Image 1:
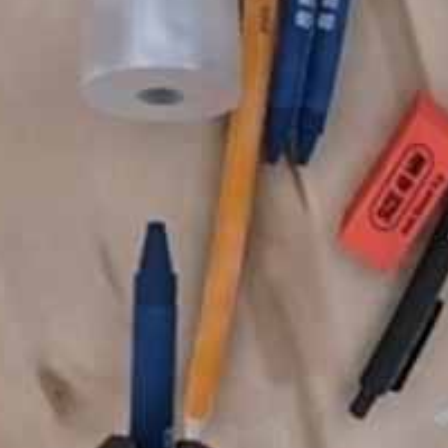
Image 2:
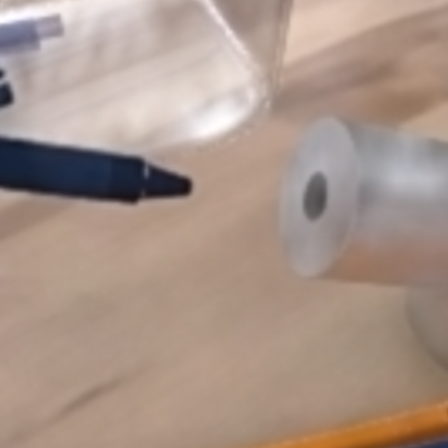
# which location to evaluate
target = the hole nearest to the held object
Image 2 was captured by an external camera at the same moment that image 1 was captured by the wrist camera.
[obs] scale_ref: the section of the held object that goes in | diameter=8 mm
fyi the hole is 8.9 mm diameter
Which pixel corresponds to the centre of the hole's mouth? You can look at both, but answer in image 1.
x=160, y=96

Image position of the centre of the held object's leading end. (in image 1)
x=156, y=221

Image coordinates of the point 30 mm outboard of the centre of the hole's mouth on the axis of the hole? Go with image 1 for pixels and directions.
x=157, y=262

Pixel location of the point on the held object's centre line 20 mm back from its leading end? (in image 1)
x=154, y=335

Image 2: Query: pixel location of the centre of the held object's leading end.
x=191, y=187

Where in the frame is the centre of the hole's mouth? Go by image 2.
x=315, y=196

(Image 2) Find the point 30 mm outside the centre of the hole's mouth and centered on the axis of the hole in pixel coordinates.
x=152, y=172

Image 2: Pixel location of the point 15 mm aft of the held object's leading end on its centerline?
x=104, y=176

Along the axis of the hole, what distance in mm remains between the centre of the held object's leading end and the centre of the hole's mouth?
22.7 mm

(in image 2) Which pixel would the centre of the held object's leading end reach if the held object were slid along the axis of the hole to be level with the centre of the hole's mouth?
x=310, y=205

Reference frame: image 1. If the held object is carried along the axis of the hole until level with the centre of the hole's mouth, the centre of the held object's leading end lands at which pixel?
x=157, y=100

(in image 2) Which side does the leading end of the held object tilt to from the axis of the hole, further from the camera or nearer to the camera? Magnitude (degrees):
1° further
